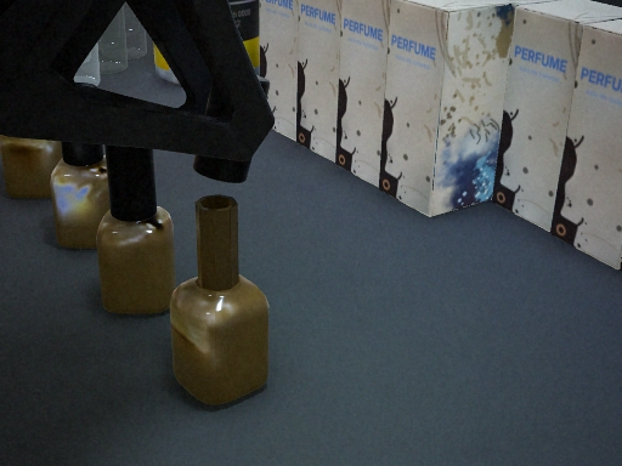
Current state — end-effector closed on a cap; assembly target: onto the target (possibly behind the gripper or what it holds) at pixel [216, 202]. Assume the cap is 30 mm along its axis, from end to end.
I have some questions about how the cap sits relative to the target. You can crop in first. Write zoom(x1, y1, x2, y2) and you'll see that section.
zoom(160, 130, 290, 260)
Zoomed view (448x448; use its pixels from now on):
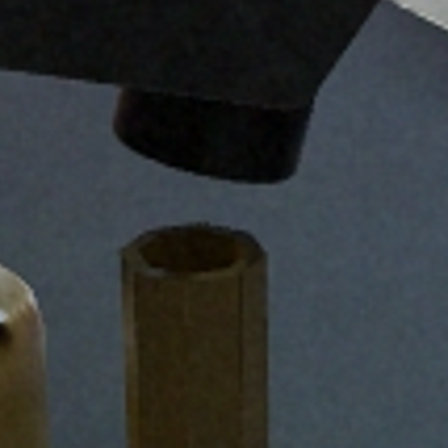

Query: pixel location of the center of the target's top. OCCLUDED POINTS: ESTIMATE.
(192, 251)

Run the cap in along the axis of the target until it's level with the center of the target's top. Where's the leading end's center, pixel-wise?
(204, 220)

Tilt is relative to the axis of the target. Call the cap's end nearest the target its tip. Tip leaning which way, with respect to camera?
Toward the camera.

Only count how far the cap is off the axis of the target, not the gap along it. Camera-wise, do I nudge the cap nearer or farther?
nearer

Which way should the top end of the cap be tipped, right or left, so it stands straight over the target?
It should be tipped left.

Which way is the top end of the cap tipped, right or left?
It's tipped right.
